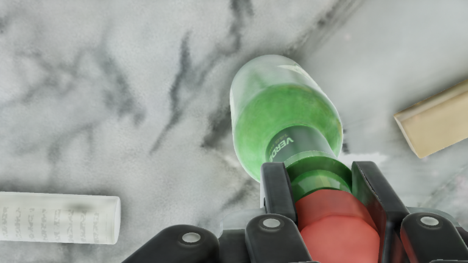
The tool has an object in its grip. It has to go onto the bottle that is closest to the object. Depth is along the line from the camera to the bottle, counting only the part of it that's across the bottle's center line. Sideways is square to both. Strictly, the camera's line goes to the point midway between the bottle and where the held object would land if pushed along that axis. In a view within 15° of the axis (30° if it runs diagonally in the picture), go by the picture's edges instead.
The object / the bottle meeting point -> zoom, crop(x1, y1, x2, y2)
crop(270, 120, 410, 260)
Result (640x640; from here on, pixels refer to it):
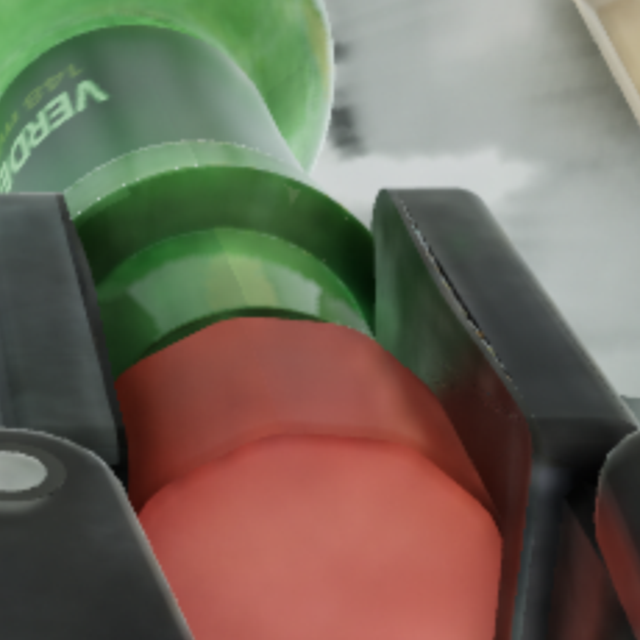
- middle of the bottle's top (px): [250, 459]
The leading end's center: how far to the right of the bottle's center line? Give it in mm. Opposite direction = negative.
-0.1
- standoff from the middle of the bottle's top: 3.4 mm
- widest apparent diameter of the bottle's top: 327 px
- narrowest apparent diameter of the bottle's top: 293 px
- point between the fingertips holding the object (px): [206, 314]
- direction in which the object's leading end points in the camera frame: [-0.03, -0.33, 0.94]
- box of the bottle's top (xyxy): [89, 308, 412, 605]
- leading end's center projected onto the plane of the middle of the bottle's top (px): [249, 463]
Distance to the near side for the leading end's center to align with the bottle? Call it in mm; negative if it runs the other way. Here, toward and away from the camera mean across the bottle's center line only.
0.2
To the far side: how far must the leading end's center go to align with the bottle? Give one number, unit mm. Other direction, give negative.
-0.2
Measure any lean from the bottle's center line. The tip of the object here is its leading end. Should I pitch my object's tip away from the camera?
Yes.
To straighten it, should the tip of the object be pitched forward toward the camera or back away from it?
The tip should be pitched back away from the camera.
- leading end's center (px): [259, 487]
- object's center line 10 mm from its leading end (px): [292, 574]
